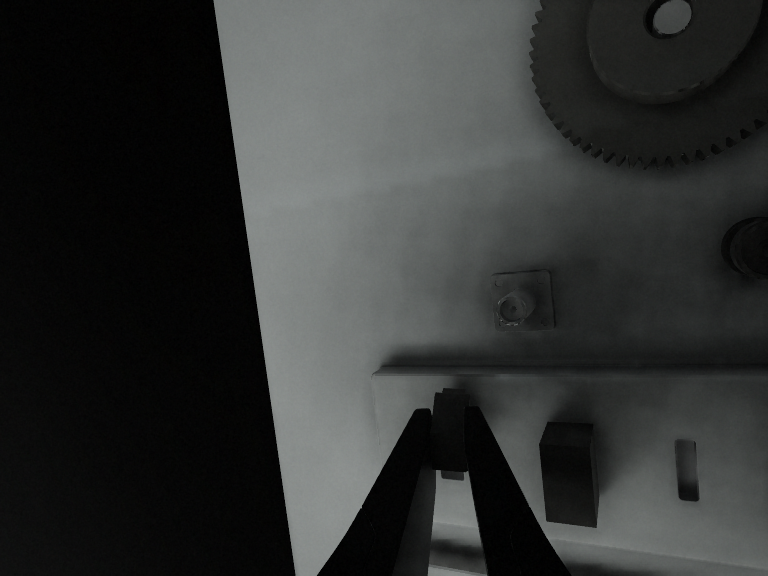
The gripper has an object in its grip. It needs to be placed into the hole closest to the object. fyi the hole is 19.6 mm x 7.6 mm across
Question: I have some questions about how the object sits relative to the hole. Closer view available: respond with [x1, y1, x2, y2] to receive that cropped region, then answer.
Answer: [340, 320, 550, 530]
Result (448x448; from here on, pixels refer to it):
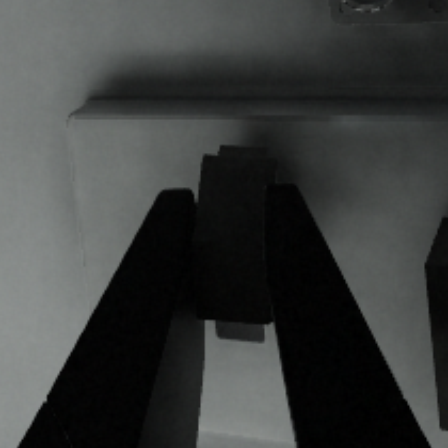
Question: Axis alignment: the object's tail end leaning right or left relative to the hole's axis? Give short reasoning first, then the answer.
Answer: Leading end at x=243, y=209
20 mm back along its center line: x=234, y=264
If it were straight, that would be at x=195, y=266
The difference has a component of 37.8 px right
At about 7.73 px/mm, that's 37.8 / 7.73 = 4.9 mm
Its tail end leans asin(4.9 / 20) = 14° that way, so its leading end points left
So: right
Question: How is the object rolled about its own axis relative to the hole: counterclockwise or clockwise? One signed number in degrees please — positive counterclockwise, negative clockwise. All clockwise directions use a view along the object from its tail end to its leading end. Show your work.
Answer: Across its leading end, its midline runs from x=219, y=208 to x=267, y=211
Matched to the hole, that would run from x=219, y=210 to x=266, y=208
So it's rolled about 6° clockwise
So: -6
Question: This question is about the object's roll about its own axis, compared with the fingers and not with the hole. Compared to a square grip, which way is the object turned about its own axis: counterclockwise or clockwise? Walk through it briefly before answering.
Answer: Across its leading end, its midline runs from x=219, y=208 to x=267, y=211
Square in the fingers, that would run from x=219, y=210 to x=266, y=208
So it's rolled about 6° clockwise
So: clockwise
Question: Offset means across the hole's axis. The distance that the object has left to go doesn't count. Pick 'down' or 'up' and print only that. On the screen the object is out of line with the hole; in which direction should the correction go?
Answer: down
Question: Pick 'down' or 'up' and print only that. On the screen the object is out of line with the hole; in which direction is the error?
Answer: up
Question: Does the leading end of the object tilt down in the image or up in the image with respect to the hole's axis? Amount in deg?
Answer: 3° down
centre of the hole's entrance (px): x=233, y=277
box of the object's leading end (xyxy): [219, 145, 267, 274]
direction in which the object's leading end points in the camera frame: [0.19, -0.09, 0.98]
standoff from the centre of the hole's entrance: 3.0 mm
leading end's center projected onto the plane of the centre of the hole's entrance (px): x=249, y=202
